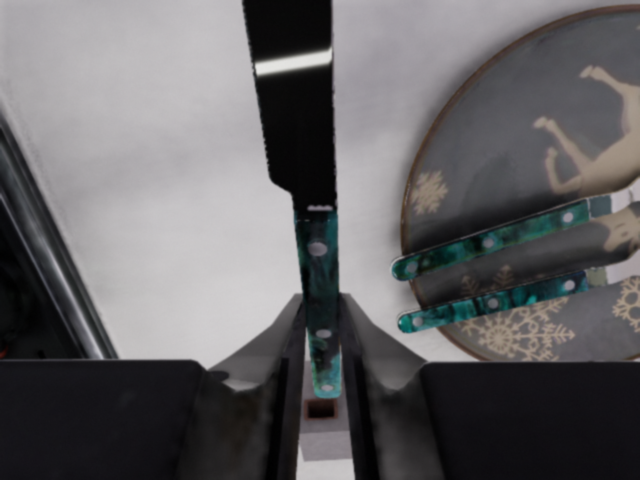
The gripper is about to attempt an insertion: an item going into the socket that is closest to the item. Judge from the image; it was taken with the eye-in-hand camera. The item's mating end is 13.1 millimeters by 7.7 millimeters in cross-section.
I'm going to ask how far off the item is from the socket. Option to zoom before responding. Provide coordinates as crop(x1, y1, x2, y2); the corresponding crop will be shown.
crop(270, 330, 390, 450)
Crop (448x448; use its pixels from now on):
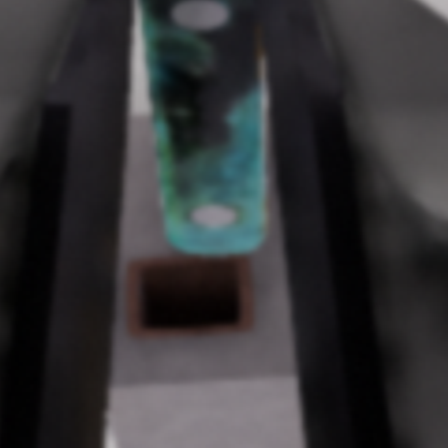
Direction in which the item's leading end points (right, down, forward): [0.04, 0.71, 0.70]
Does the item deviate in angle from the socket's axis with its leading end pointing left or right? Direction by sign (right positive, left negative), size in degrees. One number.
0
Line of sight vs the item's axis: 24°
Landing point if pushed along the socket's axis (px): (222, 305)
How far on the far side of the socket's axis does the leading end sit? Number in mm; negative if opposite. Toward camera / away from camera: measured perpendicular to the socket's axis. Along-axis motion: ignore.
-1.9
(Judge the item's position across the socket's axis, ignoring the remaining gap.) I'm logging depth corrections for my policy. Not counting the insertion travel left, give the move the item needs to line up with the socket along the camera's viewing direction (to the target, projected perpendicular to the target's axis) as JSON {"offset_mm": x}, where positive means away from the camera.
{"offset_mm": 1.9}
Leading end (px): (217, 230)
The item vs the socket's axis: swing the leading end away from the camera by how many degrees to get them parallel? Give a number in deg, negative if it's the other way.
-1
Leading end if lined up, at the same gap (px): (181, 220)
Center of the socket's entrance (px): (189, 294)
